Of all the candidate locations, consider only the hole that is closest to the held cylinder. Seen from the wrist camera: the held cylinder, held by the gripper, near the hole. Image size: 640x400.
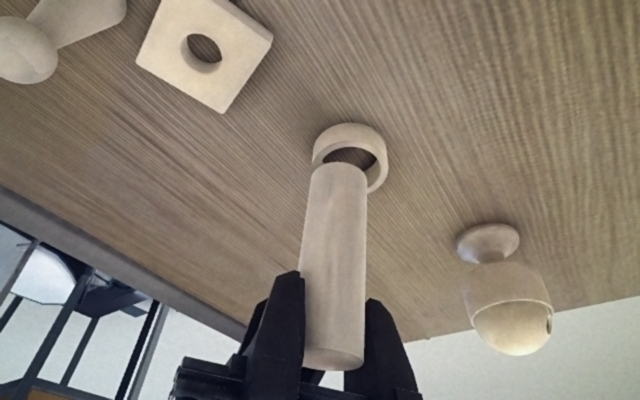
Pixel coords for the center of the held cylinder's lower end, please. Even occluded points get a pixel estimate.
(339, 180)
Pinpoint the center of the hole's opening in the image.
(349, 171)
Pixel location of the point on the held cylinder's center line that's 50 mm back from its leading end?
(332, 265)
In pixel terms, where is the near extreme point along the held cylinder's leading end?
(338, 160)
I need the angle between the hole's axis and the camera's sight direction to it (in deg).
42°
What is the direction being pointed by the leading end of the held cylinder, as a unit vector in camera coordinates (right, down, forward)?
[0.09, -0.78, 0.61]
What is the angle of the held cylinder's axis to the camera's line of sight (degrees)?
49°
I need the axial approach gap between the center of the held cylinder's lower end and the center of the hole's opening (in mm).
6.7 mm
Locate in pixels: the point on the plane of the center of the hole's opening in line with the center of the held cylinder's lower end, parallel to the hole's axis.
(339, 171)
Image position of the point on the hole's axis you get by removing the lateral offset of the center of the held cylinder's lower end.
(349, 180)
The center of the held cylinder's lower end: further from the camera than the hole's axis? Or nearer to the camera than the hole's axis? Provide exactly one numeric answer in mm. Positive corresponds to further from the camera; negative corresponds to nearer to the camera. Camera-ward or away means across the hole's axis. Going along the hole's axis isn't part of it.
+0.2
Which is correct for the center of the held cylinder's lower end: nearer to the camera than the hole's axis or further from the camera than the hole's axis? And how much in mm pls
Further, 0.2 mm
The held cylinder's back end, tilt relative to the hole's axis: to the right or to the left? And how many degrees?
Left, 3°
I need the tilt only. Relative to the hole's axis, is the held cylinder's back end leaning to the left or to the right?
Left
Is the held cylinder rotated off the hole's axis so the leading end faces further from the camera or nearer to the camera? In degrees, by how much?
Nearer, 5°
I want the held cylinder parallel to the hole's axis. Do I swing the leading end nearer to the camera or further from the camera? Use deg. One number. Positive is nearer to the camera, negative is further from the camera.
-5
